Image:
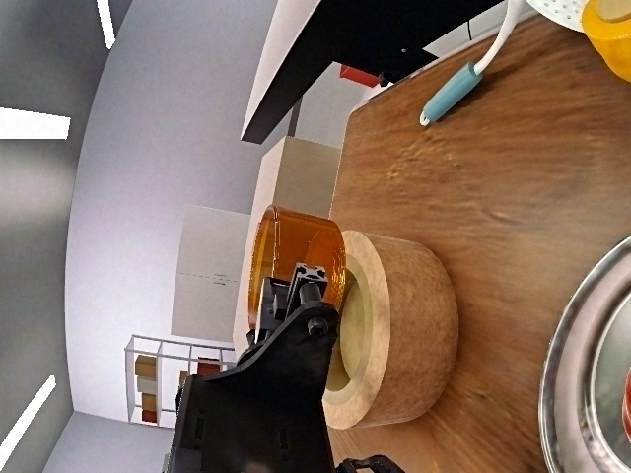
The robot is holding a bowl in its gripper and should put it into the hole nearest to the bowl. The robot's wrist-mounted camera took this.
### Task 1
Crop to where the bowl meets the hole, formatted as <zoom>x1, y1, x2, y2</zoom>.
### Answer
<zoom>130, 110, 450, 430</zoom>
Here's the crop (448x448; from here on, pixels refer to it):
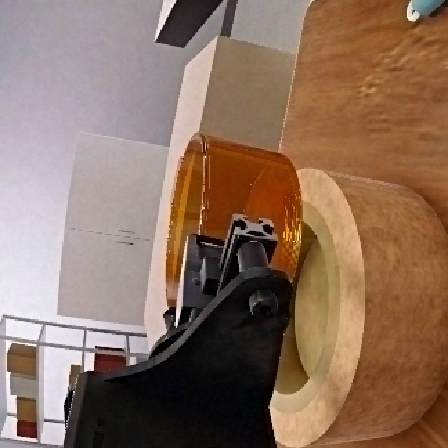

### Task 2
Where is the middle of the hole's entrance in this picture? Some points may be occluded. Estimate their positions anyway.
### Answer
(285, 306)

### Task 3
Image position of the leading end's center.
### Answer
(267, 236)

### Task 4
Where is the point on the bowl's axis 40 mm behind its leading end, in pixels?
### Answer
(182, 226)

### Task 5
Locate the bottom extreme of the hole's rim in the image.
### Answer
(276, 391)

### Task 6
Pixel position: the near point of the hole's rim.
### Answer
(328, 317)

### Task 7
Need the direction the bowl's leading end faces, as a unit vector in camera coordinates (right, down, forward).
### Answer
[0.94, 0.16, 0.31]

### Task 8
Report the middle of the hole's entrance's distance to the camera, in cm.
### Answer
21.2 cm

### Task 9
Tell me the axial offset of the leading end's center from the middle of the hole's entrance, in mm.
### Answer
12.0 mm

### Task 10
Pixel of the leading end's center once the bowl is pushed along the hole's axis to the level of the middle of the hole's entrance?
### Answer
(290, 239)

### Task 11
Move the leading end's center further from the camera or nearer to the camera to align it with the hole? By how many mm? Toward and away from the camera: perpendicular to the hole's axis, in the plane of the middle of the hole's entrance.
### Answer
nearer, 1.0 mm

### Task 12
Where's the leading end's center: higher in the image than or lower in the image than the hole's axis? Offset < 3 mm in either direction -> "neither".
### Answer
higher

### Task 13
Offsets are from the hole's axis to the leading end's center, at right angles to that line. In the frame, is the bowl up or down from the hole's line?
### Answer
It's up from the line in the frame.
